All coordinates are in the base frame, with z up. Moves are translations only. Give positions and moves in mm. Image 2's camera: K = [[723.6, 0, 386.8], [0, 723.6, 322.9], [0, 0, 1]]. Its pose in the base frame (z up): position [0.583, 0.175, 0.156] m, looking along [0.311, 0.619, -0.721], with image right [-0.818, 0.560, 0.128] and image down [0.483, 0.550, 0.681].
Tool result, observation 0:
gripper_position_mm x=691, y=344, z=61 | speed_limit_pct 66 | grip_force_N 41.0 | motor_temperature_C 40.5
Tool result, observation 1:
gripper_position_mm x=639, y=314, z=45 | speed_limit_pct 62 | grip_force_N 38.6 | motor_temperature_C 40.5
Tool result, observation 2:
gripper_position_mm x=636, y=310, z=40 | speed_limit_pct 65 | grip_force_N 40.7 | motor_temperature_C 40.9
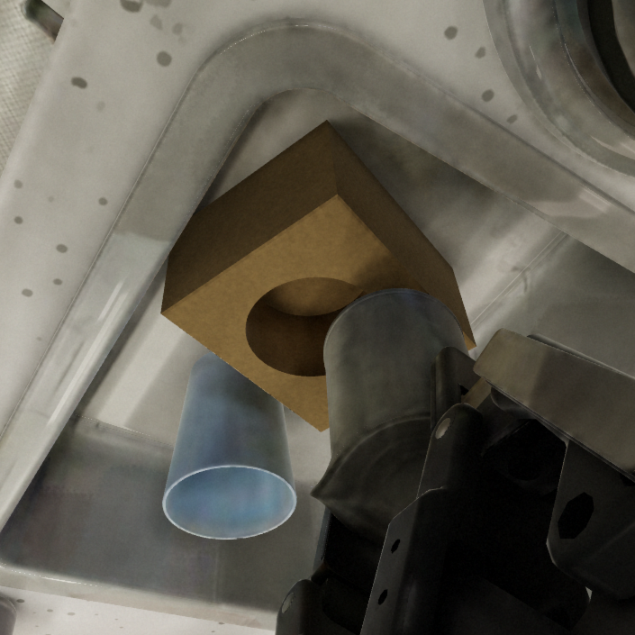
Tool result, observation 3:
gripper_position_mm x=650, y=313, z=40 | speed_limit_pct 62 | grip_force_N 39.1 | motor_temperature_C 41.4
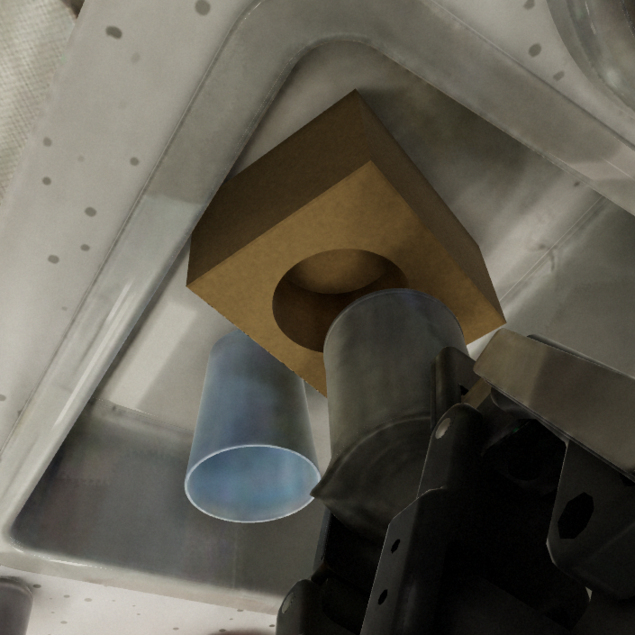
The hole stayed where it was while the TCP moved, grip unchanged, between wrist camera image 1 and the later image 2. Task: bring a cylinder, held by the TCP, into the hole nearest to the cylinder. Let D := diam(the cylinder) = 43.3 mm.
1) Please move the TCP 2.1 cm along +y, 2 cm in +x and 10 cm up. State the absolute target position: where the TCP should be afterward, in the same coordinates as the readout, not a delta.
x=670, y=334, z=140
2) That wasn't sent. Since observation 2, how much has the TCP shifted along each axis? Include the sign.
x=14, y=3, z=0
